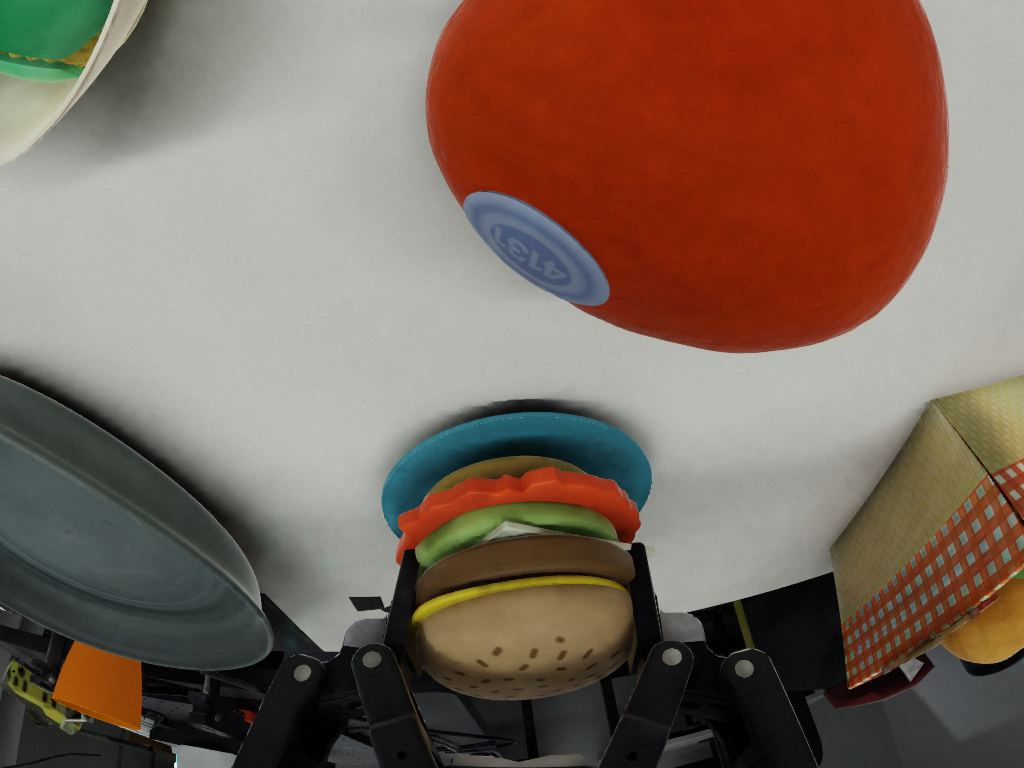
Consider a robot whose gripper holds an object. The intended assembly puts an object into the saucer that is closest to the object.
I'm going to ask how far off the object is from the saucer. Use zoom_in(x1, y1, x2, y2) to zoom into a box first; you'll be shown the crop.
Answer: zoom_in(260, 280, 730, 750)
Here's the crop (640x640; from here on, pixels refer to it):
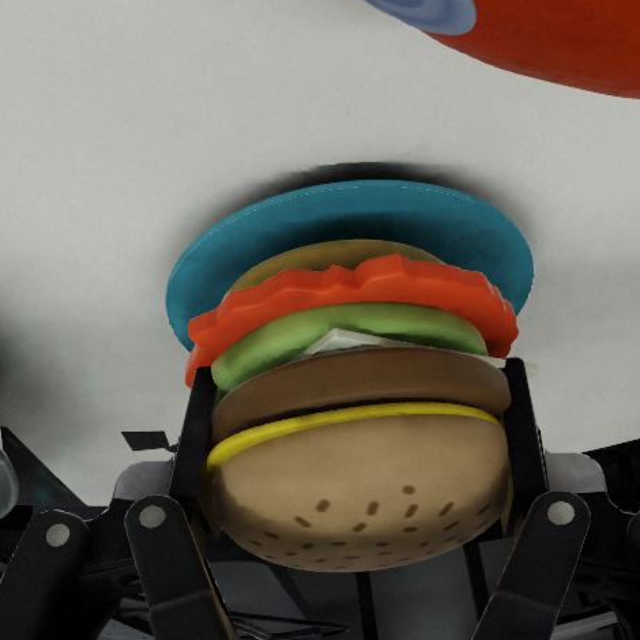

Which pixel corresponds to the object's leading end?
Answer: [340, 306]

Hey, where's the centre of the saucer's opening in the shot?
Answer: [356, 310]

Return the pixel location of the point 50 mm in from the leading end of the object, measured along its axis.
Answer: [364, 494]

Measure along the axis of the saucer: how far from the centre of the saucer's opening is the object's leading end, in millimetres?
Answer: 3.2 mm

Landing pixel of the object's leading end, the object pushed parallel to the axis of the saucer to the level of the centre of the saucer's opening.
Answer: [339, 295]

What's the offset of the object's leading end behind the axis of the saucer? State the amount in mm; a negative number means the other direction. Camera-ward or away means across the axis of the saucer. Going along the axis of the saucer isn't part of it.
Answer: -7.9

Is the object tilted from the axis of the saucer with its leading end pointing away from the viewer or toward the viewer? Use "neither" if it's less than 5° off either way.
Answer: neither
